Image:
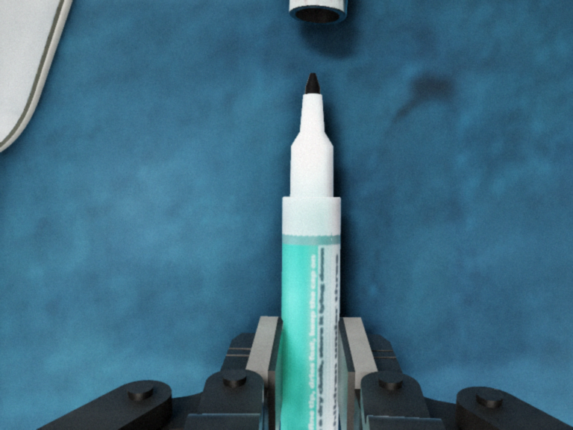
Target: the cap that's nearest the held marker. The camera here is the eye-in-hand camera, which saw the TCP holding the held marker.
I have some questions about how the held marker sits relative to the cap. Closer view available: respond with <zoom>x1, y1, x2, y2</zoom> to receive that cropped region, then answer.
<zoom>210, 0, 450, 240</zoom>
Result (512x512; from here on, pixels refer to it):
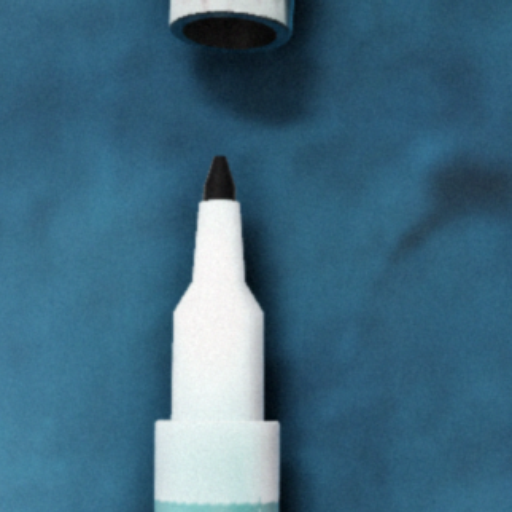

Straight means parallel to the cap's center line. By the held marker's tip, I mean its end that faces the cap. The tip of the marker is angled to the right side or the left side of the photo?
It is angled to the left side.

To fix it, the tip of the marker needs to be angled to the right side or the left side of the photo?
It needs to be angled to the right side.

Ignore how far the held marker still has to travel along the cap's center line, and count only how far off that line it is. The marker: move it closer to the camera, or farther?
Farther
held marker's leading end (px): (219, 156)
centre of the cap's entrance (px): (229, 33)
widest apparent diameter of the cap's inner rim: 95 px
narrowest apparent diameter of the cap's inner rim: 32 px
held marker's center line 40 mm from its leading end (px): (216, 467)
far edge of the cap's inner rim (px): (228, 48)
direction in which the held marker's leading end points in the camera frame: [0.01, -1.00, -0.03]
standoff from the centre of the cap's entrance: 16.4 mm
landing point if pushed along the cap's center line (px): (229, 28)
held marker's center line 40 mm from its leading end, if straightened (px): (197, 466)
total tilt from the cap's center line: 4°
